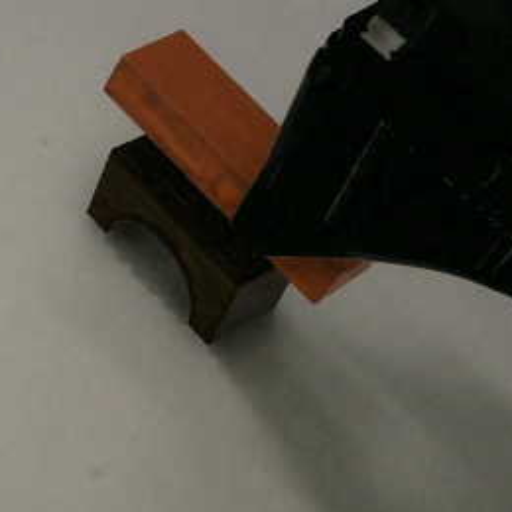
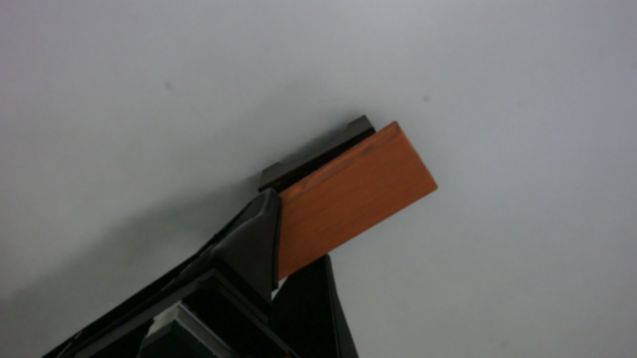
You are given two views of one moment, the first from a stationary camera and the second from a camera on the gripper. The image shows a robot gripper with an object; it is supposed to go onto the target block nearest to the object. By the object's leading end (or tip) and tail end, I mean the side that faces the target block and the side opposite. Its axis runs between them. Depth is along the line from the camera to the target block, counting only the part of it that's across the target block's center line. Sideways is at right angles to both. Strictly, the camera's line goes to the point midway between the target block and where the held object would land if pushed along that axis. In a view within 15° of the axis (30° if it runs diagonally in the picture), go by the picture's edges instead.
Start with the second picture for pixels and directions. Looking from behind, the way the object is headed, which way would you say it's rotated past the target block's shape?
Counterclockwise.
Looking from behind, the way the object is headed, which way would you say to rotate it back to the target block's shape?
Clockwise.
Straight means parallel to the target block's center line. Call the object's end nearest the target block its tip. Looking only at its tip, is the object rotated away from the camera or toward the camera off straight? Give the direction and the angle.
Toward the camera, 9°
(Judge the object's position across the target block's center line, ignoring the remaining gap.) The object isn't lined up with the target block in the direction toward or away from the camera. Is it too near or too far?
Too far
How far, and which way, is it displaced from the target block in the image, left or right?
3.6 mm left
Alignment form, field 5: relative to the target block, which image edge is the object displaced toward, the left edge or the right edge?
Left edge
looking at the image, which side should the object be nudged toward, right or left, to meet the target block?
right
